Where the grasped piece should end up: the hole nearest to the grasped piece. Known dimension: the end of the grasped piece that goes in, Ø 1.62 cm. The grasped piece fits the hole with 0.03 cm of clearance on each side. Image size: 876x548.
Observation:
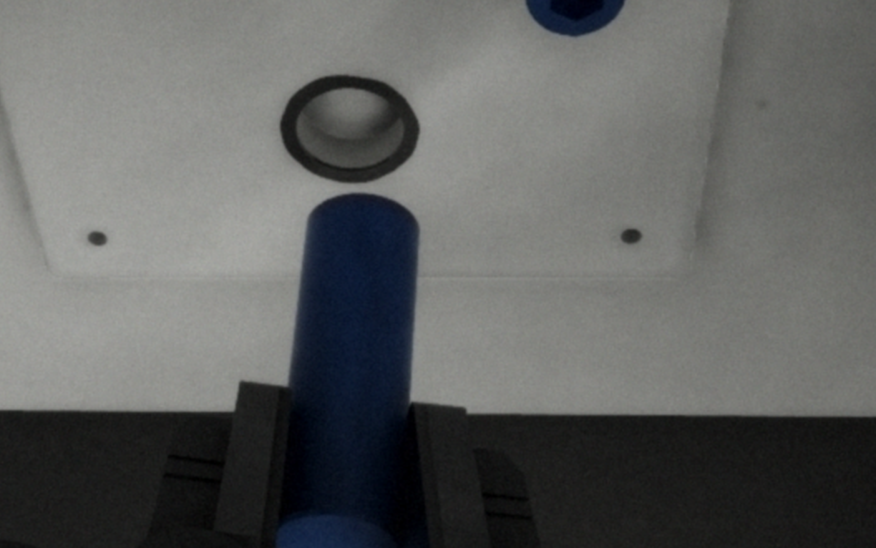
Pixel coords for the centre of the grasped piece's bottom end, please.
[363, 227]
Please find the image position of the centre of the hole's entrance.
[350, 131]
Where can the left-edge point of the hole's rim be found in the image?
[295, 127]
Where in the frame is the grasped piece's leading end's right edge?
[419, 232]
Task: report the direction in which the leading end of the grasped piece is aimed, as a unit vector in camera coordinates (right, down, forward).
[0.09, -0.79, 0.61]
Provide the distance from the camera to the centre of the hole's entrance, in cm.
23.7 cm
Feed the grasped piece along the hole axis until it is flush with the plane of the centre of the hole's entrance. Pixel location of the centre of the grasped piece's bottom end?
[370, 104]
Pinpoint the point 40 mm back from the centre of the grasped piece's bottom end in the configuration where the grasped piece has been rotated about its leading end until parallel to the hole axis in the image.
[350, 451]
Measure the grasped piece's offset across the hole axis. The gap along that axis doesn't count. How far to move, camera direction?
5.7 mm away from the camera.
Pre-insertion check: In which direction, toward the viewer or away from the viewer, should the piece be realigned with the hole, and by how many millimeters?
Away from the viewer, 5.7 mm
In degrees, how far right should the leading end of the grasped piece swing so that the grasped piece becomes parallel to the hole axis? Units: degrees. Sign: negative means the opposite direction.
-1.3
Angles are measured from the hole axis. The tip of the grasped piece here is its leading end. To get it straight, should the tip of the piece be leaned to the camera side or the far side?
Lean it 7.4° to the far side.
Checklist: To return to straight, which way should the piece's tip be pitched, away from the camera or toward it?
The tip should be pitched 7.4° away from the camera.
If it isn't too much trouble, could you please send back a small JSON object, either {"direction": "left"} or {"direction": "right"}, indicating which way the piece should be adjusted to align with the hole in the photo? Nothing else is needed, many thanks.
{"direction": "left"}
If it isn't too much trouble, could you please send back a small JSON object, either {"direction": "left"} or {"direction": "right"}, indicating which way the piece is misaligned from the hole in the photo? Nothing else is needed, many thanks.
{"direction": "right"}
